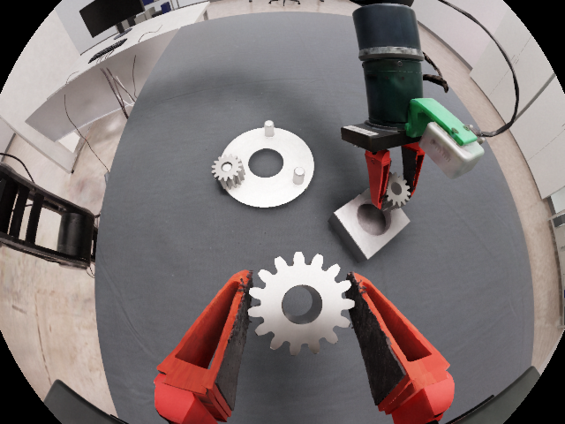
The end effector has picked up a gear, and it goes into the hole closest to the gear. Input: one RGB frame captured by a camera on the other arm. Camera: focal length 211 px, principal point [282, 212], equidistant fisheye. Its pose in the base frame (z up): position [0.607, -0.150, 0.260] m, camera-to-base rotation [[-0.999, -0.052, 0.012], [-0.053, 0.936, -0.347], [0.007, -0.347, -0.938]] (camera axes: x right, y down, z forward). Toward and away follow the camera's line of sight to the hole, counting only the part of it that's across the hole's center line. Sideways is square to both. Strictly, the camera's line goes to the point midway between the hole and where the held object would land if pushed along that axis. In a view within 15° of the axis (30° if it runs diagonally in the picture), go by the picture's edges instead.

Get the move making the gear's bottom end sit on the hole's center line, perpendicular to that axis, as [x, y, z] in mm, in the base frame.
[14.0, 24.9, 0.0]
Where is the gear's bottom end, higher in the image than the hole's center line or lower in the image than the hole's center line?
Higher
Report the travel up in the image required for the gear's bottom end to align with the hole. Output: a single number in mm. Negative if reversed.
-10.3
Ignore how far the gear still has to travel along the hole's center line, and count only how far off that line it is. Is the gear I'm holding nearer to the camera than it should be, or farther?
It's farther than it should be.
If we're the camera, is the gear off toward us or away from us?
away from us
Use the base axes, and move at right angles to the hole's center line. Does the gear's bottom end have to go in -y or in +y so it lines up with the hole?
+y
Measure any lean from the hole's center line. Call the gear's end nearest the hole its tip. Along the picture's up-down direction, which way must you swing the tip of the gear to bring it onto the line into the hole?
Downward
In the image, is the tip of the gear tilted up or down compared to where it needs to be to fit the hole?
up
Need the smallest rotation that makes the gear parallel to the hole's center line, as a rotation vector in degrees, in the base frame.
[6, 4, 0]
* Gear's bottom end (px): [385, 195]
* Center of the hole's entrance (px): [374, 216]
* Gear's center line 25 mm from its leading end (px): [396, 188]
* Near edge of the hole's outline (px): [361, 228]
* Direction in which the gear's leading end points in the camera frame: [-0.07, 0.25, 0.97]
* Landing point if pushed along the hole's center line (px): [382, 198]
